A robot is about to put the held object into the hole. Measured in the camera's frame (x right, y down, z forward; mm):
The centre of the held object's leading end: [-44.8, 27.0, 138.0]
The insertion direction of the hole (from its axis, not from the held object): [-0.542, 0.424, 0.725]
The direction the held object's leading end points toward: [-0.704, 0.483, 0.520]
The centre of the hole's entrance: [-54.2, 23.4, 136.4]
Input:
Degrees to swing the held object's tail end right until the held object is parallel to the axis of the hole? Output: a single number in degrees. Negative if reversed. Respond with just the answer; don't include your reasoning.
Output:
-12

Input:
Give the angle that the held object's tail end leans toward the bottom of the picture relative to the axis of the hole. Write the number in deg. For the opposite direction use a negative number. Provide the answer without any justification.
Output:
-9

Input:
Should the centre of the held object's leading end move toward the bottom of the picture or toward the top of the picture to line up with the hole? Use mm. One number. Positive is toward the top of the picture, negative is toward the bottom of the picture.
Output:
2

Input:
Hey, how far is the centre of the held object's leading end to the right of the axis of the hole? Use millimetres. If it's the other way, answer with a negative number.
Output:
10
